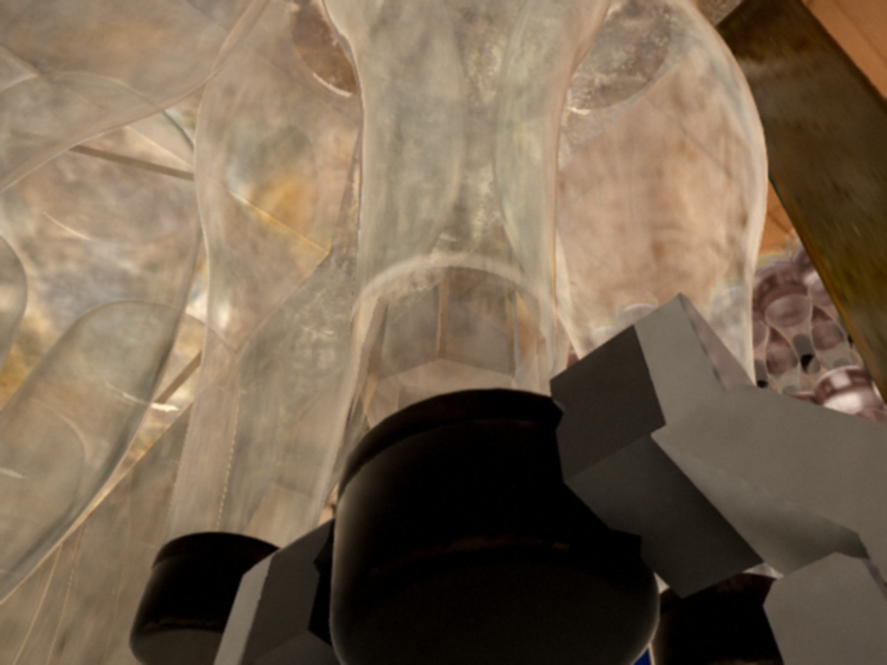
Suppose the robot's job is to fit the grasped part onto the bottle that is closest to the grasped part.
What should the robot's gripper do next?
Tilt the grasped part's back end 5° left and 5° to the far side, pivoting on its leading end. Move the grasped part 0.004 m left and 0.003 m to the far side. Then push it straight on.
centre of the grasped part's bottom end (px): (479, 490)
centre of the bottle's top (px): (449, 421)
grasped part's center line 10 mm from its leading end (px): (489, 571)
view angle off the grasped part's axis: 50°
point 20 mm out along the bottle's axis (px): (443, 572)
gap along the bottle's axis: 0.012 m
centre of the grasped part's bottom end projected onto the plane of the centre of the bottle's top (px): (479, 404)
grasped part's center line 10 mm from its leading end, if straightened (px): (479, 576)
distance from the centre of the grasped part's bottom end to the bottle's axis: 0.005 m
